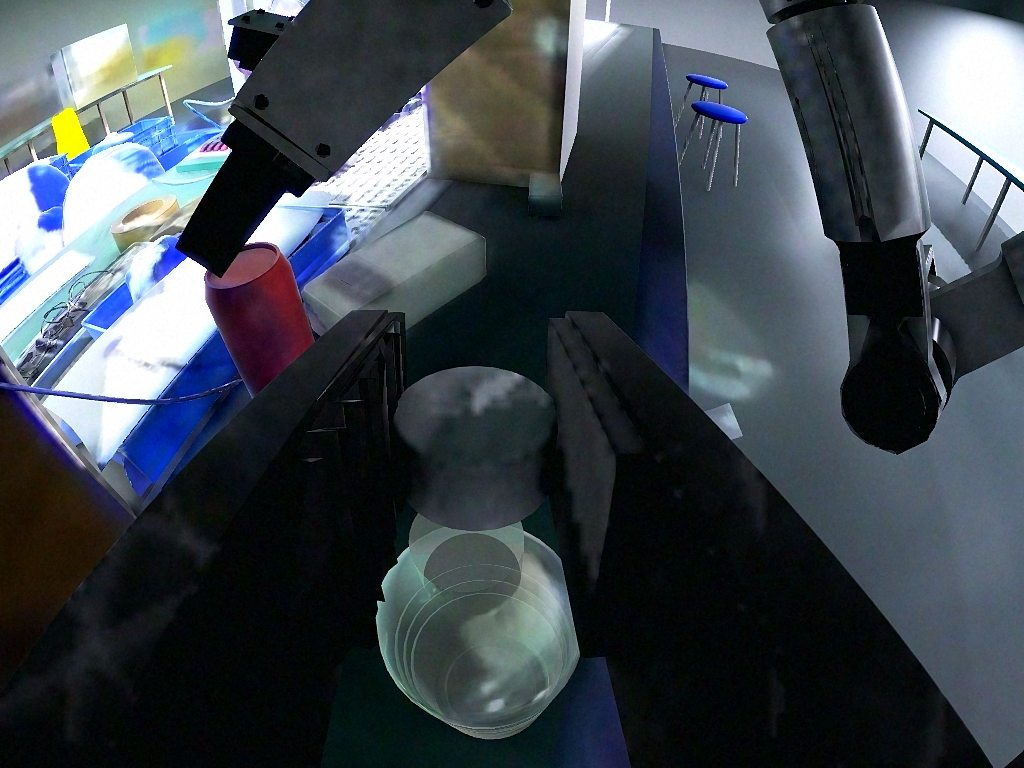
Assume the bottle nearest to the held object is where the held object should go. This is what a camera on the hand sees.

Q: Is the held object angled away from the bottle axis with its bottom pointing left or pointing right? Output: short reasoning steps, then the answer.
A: Bottom at (475, 476)
10 mm back along its center line: (475, 428)
If it were straight, that would be at (472, 439)
The difference has a component of 3.8 px right
At about 6.7 px/mm, that's 3.8 / 6.7 = 0.6 mm
Its tail end leans asin(0.6 / 10) = 3° that way, so its bottom points left
Final answer: left
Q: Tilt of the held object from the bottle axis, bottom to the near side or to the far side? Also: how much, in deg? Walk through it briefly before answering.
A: Bottom at (475, 476)
10 mm back along its center line: (475, 428)
If it were straight, that would be at (472, 439)
The difference has a component of 11.9 px to the far side
At about 5.34 px/mm, that's 11.9 / 5.34 = 2.2 mm
Its tail end leans asin(2.2 / 10) = 13° that way, so its bottom points to the near side
Final answer: near side, 13 degrees
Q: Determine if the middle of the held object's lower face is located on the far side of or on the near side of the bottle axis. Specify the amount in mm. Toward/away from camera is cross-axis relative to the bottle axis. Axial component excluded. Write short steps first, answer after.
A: Bottom at (475, 476), bottle at (466, 537)
Gap along the axis ≈ 16.8 mm
Pushed straight on, it lands at (479, 522)
Its miss has a component of 14.1 px to the far side
Scale that way ≈ 4.65 px/mm
Offset = 14.1 / 4.65 = 3.0 mm
Final answer: far side, 3.0 mm
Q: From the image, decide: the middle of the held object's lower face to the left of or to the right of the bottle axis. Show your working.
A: Bottom at (475, 476), bottle at (466, 537)
Gap along the axis ≈ 16.8 mm
Pushed straight on, it lands at (479, 522)
Its miss has a component of 15.0 px right
Scale that way ≈ 5.24 px/mm
Offset = 15.0 / 5.24 = 2.9 mm
Final answer: right
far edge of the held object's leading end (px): (468, 428)
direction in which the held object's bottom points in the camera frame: [-0.04, 0.83, 0.55]
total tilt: 13 degrees
